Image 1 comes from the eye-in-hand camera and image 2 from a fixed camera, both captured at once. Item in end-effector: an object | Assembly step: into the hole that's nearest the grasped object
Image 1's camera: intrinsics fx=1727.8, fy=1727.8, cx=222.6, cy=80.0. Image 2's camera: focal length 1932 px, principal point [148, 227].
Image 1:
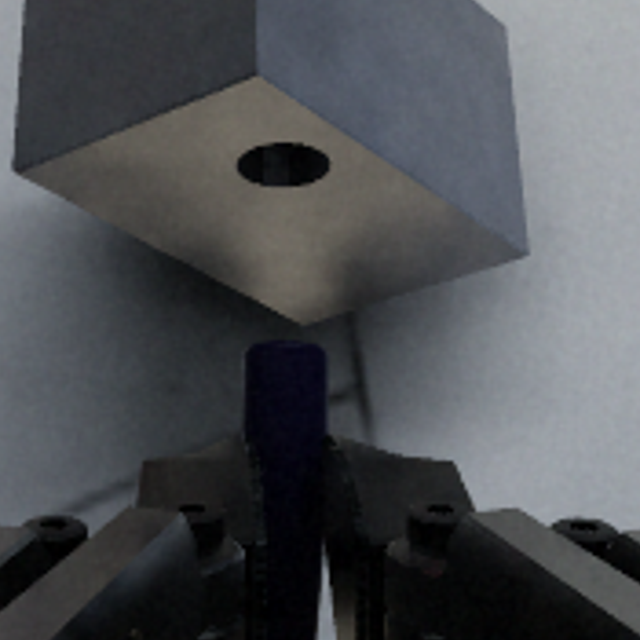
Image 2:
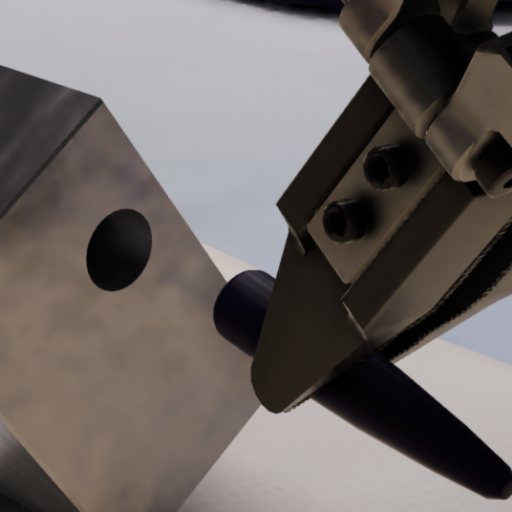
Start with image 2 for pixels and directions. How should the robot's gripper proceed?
Swing the object's rear end 10 deg up in the image and 4 deg towards the camera, pivoting on its leading end. Then guide it straight in.
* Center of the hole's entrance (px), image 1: [283, 165]
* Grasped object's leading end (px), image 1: [285, 349]
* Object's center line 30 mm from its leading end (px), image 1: [283, 588]
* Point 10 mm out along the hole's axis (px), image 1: [284, 230]
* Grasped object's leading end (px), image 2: [240, 301]
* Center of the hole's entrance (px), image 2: [119, 250]
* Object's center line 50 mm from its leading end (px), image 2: [497, 482]
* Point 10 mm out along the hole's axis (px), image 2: [162, 267]
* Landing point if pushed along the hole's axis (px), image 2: [118, 251]
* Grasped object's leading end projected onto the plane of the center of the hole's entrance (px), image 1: [282, 166]
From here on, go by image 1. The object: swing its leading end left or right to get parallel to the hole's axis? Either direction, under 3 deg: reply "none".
none
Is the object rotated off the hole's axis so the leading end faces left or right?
Right
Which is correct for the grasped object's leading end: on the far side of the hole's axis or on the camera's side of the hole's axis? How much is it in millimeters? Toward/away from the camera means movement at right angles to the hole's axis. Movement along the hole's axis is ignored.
0 mm
